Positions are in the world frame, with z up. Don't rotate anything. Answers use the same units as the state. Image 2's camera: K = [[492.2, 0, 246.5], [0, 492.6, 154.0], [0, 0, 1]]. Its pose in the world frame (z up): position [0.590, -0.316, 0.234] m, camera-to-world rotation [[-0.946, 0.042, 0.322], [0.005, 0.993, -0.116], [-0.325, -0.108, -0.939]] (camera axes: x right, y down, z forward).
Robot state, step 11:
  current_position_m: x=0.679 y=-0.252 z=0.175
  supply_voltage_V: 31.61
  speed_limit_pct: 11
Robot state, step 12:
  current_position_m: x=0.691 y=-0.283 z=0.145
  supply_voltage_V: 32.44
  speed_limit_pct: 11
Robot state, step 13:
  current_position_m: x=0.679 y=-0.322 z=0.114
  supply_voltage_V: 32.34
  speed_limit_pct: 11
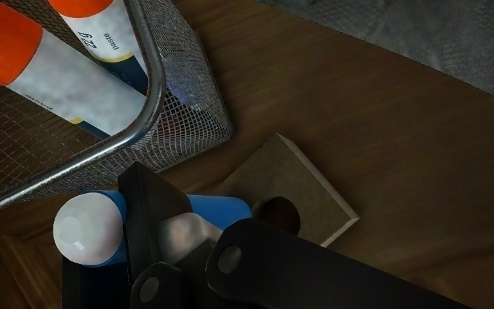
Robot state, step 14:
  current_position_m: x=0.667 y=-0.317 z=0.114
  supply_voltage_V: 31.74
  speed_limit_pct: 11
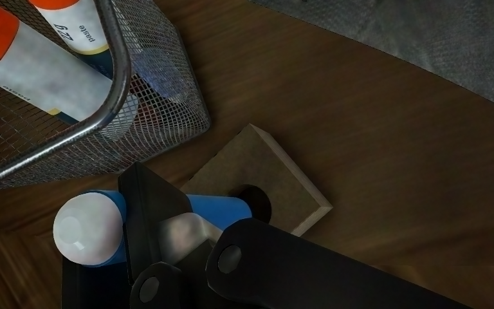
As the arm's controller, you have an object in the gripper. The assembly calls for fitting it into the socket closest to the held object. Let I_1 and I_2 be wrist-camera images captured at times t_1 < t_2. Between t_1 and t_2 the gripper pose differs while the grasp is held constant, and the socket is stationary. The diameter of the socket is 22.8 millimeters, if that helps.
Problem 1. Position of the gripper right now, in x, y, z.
x=0.667 y=-0.317 z=0.114
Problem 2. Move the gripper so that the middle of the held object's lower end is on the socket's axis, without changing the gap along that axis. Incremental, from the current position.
x=-0.004 y=-0.003 z=0.000
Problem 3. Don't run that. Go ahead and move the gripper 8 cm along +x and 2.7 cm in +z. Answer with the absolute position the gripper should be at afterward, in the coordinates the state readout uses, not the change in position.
x=0.747 y=-0.317 z=0.141
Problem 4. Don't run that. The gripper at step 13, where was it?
x=0.679 y=-0.322 z=0.114
